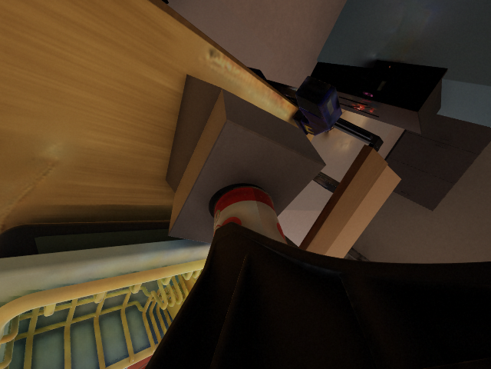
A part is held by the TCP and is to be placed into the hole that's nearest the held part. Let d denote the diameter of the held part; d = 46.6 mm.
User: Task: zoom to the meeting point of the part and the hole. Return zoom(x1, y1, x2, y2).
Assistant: zoom(180, 120, 320, 260)
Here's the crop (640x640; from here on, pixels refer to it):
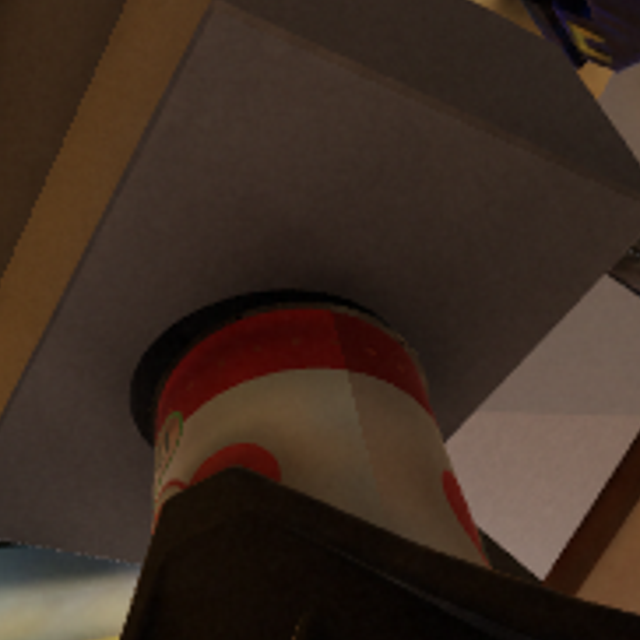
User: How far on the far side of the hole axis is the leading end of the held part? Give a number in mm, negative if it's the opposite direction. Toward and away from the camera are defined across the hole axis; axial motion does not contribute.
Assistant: 0.5
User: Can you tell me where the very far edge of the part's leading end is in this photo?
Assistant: (306, 515)
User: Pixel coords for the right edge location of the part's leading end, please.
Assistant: (429, 396)
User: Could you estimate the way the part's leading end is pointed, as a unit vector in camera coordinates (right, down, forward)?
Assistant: [-0.12, -0.54, 0.83]
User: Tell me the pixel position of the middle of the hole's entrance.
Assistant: (272, 394)
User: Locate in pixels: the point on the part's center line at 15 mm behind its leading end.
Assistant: (302, 482)
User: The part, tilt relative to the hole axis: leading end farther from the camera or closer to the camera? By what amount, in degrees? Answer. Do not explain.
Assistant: Farther, 9 degrees
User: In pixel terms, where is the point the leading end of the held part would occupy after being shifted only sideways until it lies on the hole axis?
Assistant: (275, 418)
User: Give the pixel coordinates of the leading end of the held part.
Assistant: (292, 418)
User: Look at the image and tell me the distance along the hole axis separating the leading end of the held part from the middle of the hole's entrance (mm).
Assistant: 5.2 mm
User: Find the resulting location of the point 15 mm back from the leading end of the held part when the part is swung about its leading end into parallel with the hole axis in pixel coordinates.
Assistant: (303, 492)
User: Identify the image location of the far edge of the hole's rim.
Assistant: (286, 478)
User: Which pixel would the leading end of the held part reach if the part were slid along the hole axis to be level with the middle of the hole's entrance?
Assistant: (288, 394)
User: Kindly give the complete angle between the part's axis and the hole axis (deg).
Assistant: 9 degrees
